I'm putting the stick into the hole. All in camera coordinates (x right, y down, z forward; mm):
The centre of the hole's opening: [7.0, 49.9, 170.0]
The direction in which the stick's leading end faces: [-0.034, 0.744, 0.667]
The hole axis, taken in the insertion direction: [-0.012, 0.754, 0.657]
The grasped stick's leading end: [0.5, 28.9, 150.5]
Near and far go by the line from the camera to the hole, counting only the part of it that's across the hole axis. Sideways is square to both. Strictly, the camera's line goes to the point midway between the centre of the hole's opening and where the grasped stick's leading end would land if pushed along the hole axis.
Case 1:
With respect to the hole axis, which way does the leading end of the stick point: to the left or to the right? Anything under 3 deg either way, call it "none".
none
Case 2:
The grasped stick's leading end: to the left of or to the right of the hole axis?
left
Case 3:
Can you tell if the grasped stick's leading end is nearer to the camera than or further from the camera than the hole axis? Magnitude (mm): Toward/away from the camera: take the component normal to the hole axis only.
nearer, 1.3 mm
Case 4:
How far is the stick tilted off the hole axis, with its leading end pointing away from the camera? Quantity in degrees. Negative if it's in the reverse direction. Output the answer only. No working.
1
